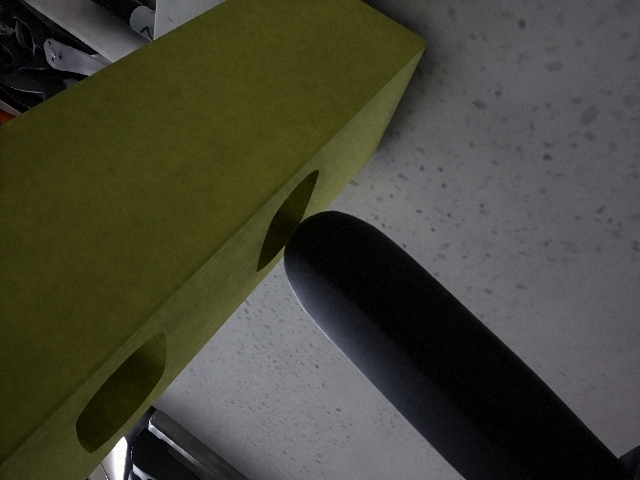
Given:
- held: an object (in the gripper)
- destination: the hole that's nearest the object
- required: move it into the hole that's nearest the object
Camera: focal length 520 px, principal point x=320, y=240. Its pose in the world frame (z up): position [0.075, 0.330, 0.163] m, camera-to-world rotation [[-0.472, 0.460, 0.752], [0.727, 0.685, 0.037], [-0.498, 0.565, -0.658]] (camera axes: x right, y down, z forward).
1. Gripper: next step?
Tilt the object's rear end 9 degrees toward the top of the picture and 12 degrees away from the viewer, pivoting on its leading end. Move the object 1 mm toward the viewer. Then guide it straight in.

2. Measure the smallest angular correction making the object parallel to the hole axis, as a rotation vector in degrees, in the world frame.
[-14, -3, -3]

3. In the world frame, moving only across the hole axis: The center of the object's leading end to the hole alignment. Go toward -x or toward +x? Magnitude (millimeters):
0 mm

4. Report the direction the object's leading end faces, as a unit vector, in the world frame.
[0.26, -0.93, -0.25]

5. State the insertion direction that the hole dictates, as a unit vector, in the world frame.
[0.23, -0.97, 0.00]
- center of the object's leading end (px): x=297, y=229
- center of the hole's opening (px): x=287, y=222
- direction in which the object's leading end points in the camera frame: [-0.68, -0.66, 0.33]
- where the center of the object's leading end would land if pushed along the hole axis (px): x=287, y=222
